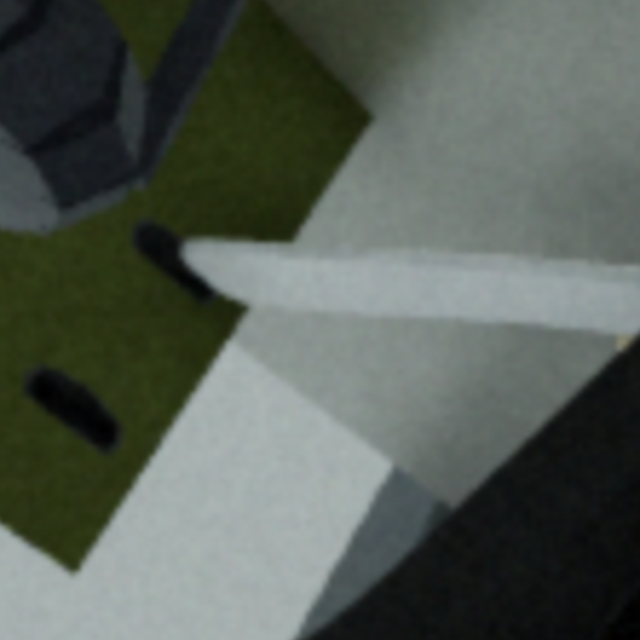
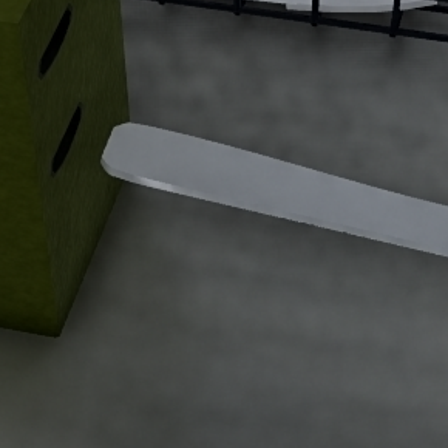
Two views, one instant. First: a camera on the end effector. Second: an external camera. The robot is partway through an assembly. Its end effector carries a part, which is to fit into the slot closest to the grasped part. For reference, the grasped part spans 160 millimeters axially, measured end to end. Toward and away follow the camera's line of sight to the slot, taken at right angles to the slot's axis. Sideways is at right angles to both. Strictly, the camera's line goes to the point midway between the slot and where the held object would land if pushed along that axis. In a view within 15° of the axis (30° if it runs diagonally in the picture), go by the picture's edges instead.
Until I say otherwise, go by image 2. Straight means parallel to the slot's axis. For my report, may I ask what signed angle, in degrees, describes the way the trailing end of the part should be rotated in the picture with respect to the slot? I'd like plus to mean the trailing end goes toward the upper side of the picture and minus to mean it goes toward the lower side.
+5°
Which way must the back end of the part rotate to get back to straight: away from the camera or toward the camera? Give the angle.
Toward the camera, 4°
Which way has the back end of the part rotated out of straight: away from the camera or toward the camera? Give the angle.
Away from the camera, 4°
